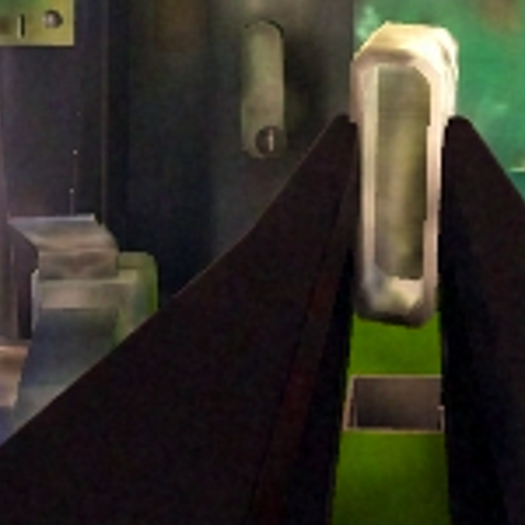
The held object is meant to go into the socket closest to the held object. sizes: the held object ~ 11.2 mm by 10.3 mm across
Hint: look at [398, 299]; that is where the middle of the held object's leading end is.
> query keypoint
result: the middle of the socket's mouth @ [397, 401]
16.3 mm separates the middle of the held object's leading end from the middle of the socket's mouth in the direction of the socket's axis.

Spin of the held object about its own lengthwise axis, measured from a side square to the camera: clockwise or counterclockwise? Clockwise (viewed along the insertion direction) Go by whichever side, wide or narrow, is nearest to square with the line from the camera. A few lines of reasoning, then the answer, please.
Across its leading end, its midline runs from [359, 293] to [438, 305]
Square to the camera, that would run from [358, 298] to [439, 299]
So it's rolled about 12° clockwise
Final answer: Clockwise

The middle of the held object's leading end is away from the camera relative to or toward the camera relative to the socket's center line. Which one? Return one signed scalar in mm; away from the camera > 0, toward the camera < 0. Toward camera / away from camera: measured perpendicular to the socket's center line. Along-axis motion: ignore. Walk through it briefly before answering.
Leading end at [398, 299], socket at [397, 401]
Gap along the axis ≈ 16.3 mm
Pushed straight in, it lands at [396, 421]
Its miss has a component of 19.7 px toward the camera
Scale that way ≈ 4.65 px/mm
Offset = 19.7 / 4.65 = 4.2 mm
Final answer: -4.2

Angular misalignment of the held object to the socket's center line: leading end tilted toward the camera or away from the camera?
Away

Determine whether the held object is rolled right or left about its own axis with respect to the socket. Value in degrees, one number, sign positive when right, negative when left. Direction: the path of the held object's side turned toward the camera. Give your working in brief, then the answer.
Across its leading end, its midline runs from [359, 293] to [438, 305]
Matched to the socket, that would run from [358, 298] to [439, 300]
So it's rolled about 11° left
Final answer: -11

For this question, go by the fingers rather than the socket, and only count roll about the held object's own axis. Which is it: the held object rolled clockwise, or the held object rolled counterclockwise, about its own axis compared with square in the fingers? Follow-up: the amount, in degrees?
13 deg clockwise

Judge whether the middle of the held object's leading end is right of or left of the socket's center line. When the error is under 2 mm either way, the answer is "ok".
ok
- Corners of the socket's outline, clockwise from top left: [354, 376], [443, 377], [444, 429], [347, 428]
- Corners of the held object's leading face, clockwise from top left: [369, 270], [445, 281], [430, 331], [348, 318]
